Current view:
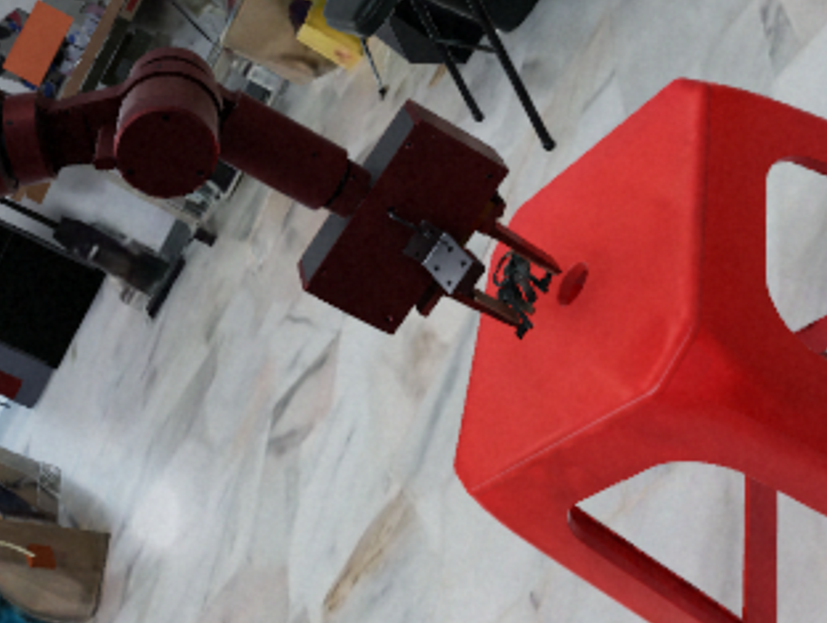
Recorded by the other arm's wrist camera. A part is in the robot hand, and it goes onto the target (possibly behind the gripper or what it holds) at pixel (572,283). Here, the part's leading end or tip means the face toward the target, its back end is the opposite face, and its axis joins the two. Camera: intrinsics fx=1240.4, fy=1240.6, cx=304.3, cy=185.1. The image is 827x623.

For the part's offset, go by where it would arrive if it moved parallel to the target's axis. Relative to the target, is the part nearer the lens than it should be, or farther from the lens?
Nearer

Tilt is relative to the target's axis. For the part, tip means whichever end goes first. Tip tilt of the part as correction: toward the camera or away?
As correction, the tip should be tilted 3° toward the camera.

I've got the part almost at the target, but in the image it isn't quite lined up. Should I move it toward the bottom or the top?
top
